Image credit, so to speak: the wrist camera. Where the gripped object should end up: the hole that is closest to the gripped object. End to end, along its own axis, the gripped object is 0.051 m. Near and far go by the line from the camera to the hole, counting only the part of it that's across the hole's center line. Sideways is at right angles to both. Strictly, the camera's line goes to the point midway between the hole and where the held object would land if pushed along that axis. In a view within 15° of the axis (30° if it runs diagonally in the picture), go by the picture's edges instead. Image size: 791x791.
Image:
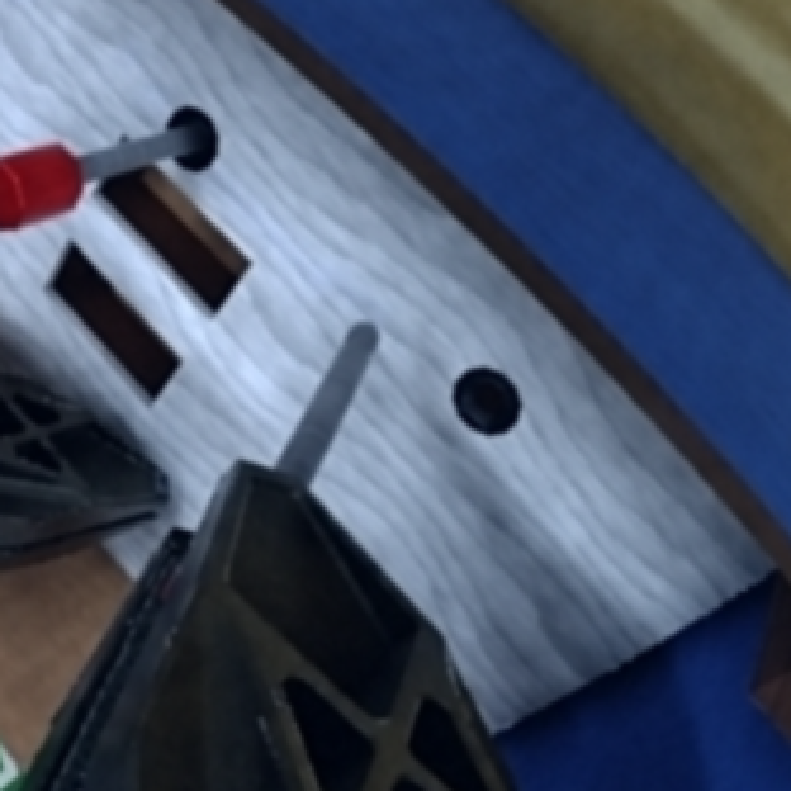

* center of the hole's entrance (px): (486, 401)
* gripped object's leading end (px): (369, 326)
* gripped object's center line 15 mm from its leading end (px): (337, 388)
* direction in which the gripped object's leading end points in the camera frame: [0.37, -0.49, 0.79]
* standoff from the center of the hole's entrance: 14.4 mm
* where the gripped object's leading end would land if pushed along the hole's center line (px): (418, 291)
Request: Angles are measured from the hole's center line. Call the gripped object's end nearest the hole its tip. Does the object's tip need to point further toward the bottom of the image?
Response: Yes
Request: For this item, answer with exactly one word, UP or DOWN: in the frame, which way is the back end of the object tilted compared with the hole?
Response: DOWN
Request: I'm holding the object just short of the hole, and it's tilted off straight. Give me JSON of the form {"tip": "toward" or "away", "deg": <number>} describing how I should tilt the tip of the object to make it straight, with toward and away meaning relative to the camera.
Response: {"tip": "toward", "deg": 5}
